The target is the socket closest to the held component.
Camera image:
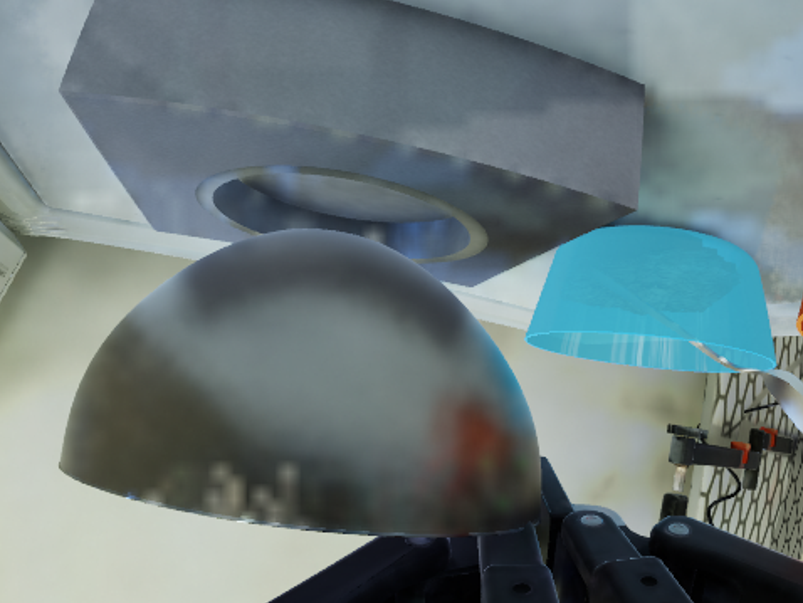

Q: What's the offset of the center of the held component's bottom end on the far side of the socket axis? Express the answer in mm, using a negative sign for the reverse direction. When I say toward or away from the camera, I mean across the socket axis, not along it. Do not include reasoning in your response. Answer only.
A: -24.3
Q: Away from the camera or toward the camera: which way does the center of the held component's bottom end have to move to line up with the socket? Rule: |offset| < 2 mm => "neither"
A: away
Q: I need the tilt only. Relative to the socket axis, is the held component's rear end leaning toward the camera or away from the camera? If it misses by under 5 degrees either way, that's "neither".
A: neither
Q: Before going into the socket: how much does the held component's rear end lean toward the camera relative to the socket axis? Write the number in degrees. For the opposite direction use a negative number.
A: 3
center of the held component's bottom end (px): (333, 250)
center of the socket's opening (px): (340, 223)
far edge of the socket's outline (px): (334, 252)
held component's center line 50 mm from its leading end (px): (305, 439)
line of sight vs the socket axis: 74 degrees
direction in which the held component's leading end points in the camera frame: [0.13, -0.99, 0.07]
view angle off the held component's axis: 74 degrees
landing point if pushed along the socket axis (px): (343, 198)
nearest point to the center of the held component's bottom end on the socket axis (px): (331, 268)
